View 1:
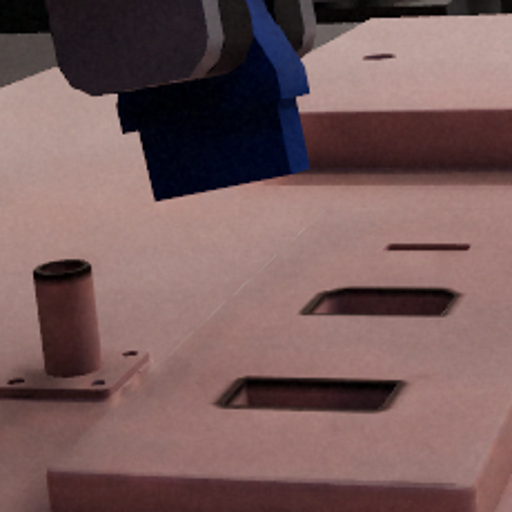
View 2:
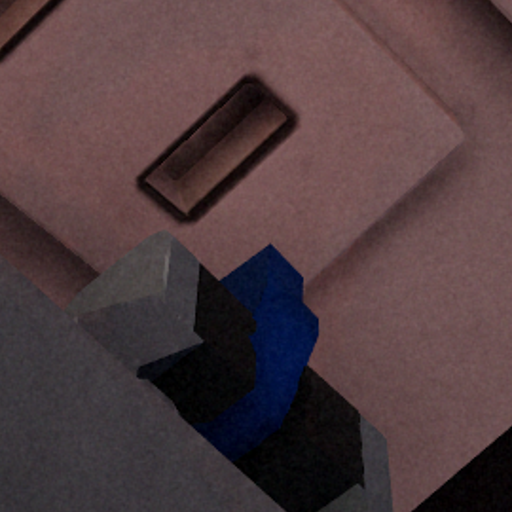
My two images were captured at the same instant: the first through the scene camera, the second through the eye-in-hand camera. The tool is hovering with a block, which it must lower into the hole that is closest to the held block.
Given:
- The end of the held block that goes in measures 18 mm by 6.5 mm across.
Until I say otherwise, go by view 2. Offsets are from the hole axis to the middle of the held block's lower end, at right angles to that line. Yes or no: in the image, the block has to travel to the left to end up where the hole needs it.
No
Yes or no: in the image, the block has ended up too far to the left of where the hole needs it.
Yes
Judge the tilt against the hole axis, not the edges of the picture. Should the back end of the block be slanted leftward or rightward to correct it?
It should be slanted rightward.
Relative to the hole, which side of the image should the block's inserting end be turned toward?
Left
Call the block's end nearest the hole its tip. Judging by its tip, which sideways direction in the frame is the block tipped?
Right
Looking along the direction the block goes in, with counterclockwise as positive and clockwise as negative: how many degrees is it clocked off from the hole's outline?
-1.6°
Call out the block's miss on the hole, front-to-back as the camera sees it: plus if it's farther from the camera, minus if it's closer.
+6.0 mm
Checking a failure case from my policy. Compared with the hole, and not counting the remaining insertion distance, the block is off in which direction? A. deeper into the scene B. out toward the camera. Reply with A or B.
A
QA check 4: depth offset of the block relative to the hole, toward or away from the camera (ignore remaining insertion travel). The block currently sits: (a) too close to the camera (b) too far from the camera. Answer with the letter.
b
